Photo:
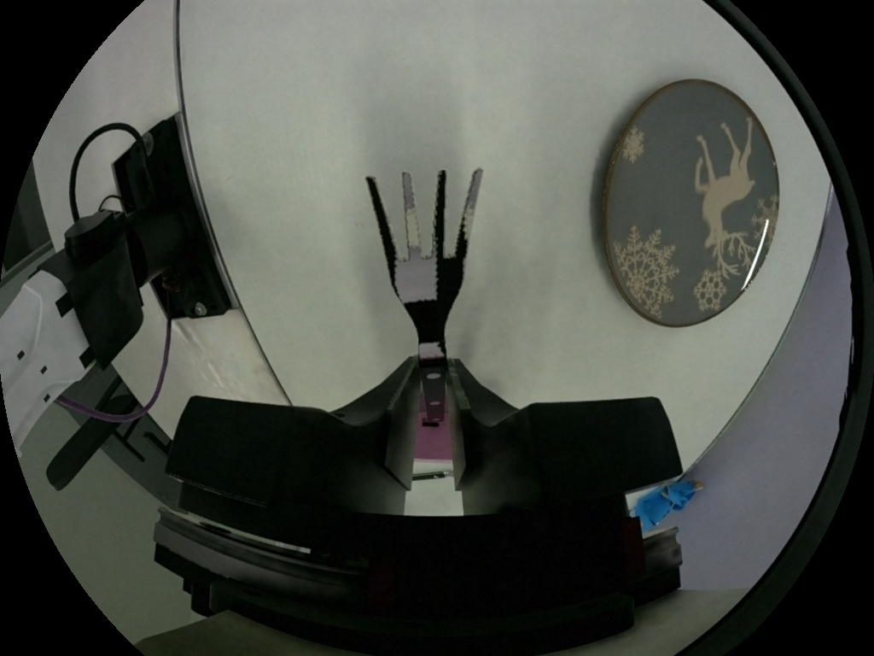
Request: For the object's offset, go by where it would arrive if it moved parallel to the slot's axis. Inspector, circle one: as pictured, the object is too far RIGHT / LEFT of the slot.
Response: Right

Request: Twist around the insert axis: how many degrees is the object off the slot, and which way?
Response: 7°, counterclockwise

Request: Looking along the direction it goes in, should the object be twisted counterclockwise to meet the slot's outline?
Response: No.
